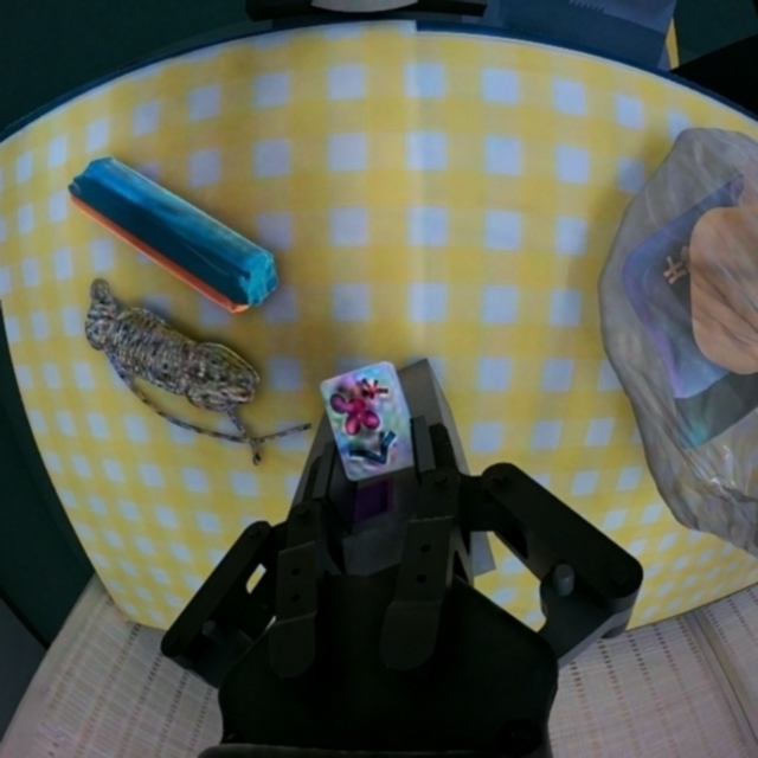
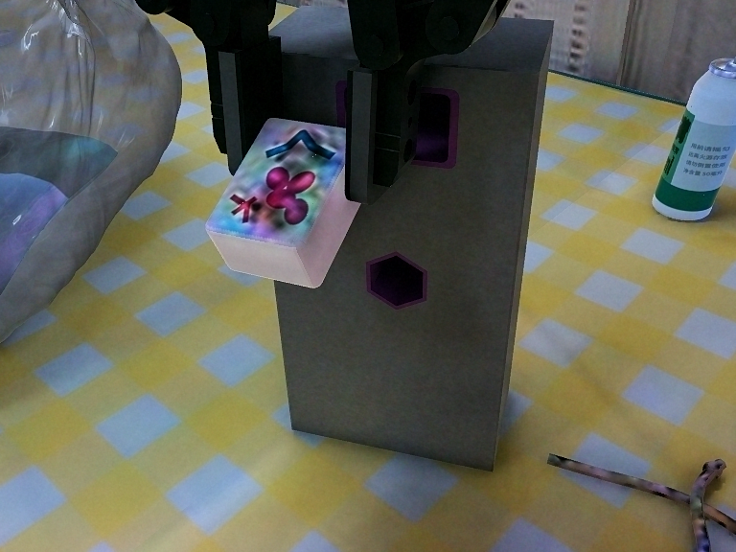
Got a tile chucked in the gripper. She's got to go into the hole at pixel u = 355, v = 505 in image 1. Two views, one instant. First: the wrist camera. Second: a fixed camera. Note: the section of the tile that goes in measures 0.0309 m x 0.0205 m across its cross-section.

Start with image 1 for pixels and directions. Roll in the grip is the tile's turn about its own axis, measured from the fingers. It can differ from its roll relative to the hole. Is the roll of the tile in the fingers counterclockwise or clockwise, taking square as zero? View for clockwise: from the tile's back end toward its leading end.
Counterclockwise
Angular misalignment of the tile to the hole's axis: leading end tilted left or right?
Left
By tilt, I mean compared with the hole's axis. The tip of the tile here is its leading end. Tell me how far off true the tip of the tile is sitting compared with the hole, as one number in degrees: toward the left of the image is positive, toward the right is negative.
15°
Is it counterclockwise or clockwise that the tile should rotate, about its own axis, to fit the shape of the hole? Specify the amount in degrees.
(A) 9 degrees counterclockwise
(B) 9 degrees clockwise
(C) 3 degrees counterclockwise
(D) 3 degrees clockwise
D
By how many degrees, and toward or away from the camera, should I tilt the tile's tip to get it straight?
18 degrees, away from the camera.
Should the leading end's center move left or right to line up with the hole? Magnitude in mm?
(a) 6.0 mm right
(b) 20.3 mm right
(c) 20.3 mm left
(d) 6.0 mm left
c
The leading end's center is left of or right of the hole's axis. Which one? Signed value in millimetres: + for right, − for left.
20.3
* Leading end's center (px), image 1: (387, 468)
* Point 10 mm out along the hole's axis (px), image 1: (343, 489)
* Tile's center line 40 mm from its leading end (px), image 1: (360, 377)
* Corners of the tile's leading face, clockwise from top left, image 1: (357, 471), (422, 454), (421, 464), (348, 483)
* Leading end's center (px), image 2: (322, 145)
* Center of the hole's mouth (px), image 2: (396, 125)
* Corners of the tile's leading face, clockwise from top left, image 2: (268, 113), (362, 127), (375, 177), (287, 161)
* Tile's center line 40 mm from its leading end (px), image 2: (262, 252)
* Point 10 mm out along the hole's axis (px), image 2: (387, 139)
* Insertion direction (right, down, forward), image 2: [0.28, -0.56, 0.78]
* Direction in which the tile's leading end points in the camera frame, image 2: [0.37, -0.80, 0.47]
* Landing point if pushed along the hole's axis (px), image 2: (332, 132)
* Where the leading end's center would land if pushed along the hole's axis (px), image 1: (396, 484)
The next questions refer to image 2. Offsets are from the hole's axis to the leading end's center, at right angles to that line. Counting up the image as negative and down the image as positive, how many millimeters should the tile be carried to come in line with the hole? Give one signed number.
-5.1 mm
